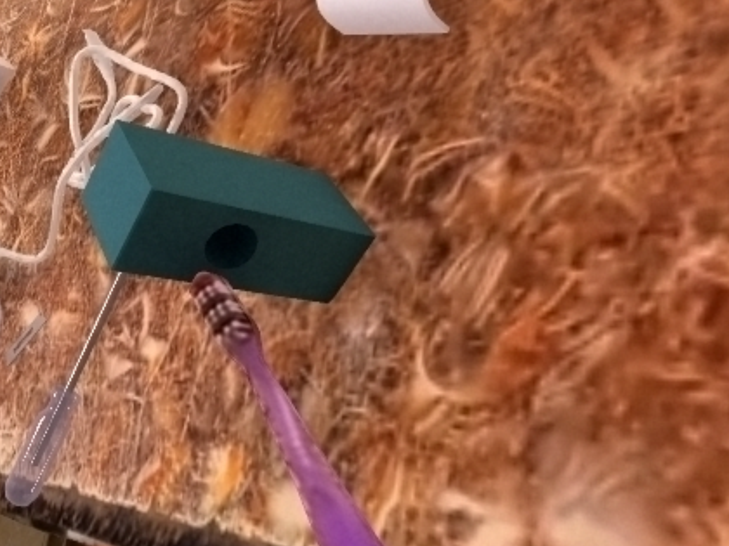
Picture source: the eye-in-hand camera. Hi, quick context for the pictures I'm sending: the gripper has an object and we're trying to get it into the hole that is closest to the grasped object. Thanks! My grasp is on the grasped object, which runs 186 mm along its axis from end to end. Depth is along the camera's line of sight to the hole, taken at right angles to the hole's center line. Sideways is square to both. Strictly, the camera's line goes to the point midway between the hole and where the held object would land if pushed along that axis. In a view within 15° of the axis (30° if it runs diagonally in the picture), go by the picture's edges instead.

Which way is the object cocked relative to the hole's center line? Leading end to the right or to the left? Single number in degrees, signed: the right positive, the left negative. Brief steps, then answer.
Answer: Leading end at (204, 279)
50 mm back along its center line: (270, 397)
If it were straight, that would be at (268, 399)
The difference has a component of 2.5 px to the right
At about 3.74 px/mm, that's 2.5 / 3.74 = 0.7 mm
Its rear end leans asin(0.7 / 50) = 1° that way, so its leading end points to the left
Final answer: -1

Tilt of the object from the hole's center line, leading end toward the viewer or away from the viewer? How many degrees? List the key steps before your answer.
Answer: If it were straight, the object would be seen about 47° from end-on
It's seen about 46° from end-on
Its rear end leans 47 - 46 = 1° toward the viewer, so its leading end points away from the viewer
Final answer: 1 degree away

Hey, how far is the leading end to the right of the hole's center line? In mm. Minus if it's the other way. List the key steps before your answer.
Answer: Leading end at (204, 279), hole at (231, 247)
Gap along the axis ≈ 8.3 mm
Pushed straight in, it lands at (195, 262)
Its miss has a component of 38.1 px to the left
Scale that way ≈ 3.15 px/mm
Offset = 38.1 / 3.15 = 12.1 mm
Final answer: -12.1

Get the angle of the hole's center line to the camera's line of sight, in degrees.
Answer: 46

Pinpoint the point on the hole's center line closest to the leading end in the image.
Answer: (240, 263)
